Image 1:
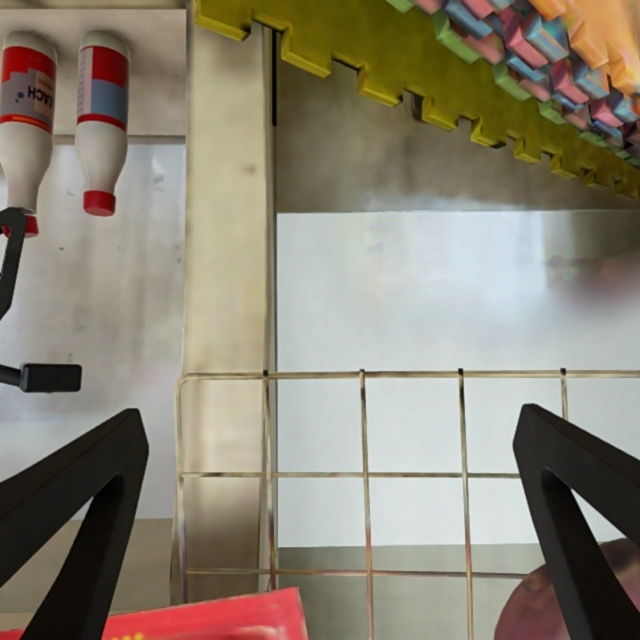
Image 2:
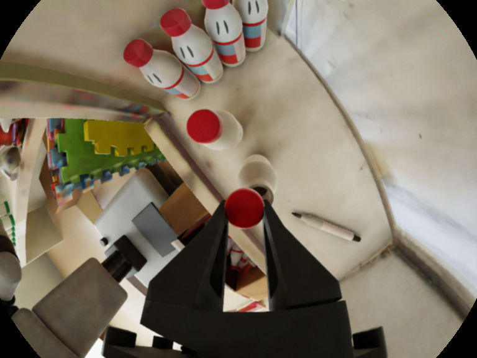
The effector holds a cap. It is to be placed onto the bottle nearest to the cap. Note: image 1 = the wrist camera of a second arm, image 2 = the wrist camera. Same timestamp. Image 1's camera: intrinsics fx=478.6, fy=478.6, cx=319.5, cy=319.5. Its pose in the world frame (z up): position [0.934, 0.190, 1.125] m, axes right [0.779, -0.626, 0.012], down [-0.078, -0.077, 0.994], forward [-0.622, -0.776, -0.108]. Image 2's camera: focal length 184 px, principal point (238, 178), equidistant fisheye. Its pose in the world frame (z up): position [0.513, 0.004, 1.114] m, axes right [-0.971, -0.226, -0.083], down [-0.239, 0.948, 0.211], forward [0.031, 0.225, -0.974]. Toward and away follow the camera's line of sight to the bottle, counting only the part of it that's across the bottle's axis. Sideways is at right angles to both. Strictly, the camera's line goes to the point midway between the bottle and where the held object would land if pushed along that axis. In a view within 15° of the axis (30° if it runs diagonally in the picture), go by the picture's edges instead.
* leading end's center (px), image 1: (18, 218)
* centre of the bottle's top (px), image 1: (22, 210)
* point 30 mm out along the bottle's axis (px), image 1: (20, 246)
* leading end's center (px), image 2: (244, 206)
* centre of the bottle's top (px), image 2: (258, 198)
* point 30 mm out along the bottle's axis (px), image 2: (260, 214)
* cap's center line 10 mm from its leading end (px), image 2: (244, 208)
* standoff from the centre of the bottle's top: 10 mm
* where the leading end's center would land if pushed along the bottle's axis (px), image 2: (245, 201)
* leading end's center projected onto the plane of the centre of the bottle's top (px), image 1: (19, 207)
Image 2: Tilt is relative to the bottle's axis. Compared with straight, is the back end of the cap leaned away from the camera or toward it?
Toward the camera
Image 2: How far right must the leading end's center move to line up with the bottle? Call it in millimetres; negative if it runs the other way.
9
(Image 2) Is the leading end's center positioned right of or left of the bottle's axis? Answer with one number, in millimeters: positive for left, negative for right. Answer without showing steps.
9
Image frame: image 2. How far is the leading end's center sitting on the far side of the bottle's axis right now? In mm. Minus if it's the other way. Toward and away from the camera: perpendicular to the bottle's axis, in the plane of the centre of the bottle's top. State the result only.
3
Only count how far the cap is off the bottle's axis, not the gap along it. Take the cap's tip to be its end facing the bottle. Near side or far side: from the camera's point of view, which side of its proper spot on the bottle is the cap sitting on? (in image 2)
Far side
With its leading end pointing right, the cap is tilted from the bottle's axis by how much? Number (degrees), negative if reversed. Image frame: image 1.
-12.4
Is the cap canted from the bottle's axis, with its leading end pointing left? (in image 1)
yes
